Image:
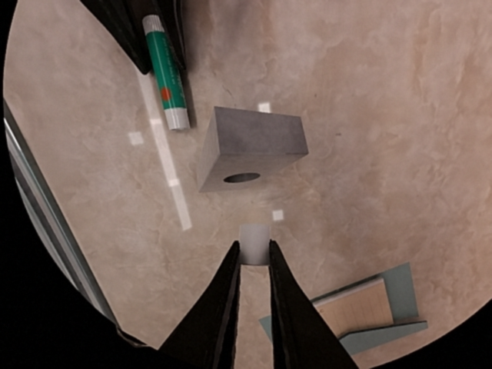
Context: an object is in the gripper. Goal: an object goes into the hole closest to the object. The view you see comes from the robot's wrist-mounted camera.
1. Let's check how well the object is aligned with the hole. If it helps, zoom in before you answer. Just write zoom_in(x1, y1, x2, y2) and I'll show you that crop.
zoom_in(190, 140, 330, 280)
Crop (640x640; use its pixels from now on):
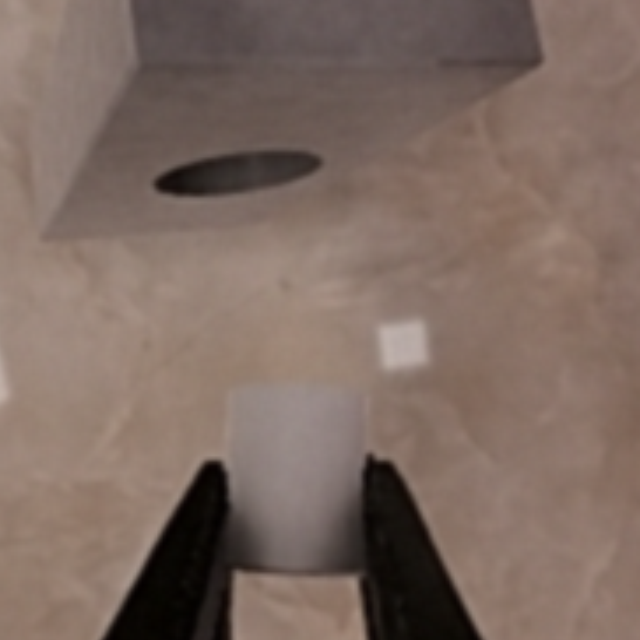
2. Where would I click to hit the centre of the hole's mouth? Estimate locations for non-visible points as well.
(238, 175)
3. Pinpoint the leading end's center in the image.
(298, 396)
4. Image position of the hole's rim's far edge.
(242, 193)
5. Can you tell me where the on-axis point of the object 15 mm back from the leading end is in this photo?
(294, 512)
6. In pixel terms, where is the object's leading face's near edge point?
(300, 383)
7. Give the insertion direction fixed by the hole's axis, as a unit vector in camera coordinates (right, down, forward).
[-0.14, -0.97, 0.19]
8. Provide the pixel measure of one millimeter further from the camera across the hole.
1.6
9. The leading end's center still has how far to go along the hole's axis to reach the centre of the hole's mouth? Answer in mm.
32 mm
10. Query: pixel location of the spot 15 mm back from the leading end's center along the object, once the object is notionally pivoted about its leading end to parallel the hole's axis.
(315, 509)
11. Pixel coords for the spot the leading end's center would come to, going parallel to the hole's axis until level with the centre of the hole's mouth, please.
(264, 171)
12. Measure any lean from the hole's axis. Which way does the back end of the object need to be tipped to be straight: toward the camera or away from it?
The back end needs to be tipped away from the camera.
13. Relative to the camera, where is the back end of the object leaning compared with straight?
Toward the camera
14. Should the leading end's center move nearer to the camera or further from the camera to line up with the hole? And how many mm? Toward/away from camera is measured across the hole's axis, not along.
Hard to tell from this view: probably between 3 mm nearer and 7 mm further. A closer look or another angle would help.
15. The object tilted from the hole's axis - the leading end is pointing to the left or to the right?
Right
